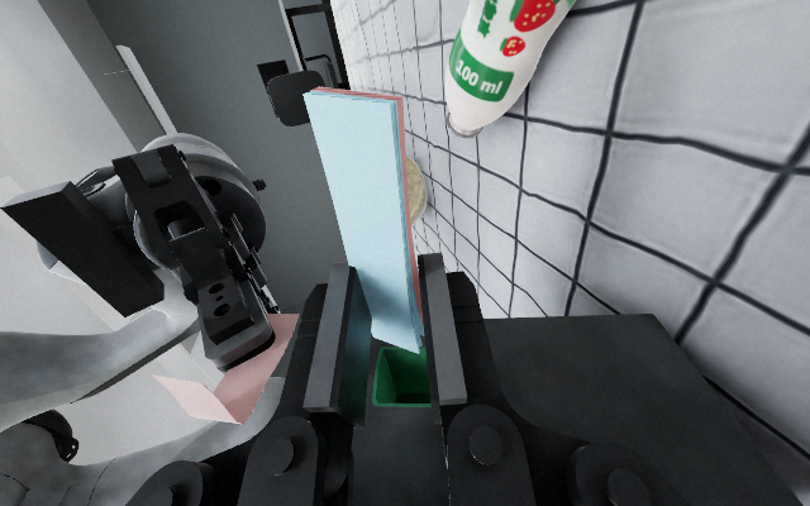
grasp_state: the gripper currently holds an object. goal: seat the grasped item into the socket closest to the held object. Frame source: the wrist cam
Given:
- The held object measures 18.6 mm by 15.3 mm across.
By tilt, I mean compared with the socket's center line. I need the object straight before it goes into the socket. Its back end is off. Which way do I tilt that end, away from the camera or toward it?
Away from the camera.
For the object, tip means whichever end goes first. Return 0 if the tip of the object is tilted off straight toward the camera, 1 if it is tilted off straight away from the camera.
1
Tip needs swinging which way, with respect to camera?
Toward the camera.
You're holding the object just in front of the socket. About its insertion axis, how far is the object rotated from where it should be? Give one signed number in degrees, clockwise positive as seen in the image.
+20.4°
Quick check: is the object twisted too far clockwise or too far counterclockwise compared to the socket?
clockwise
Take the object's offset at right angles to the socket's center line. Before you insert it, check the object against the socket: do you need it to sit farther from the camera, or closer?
Closer
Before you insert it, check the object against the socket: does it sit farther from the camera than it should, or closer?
Farther
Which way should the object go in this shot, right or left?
It should go left.
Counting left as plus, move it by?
2.0 mm
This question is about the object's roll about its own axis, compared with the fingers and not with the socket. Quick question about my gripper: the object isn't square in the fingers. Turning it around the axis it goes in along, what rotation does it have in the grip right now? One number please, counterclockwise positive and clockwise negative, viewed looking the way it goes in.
-24.7°
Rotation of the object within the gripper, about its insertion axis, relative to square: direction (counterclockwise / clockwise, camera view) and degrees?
clockwise, 24.7°
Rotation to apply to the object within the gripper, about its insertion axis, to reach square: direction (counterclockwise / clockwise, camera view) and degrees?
counterclockwise, 24.7°
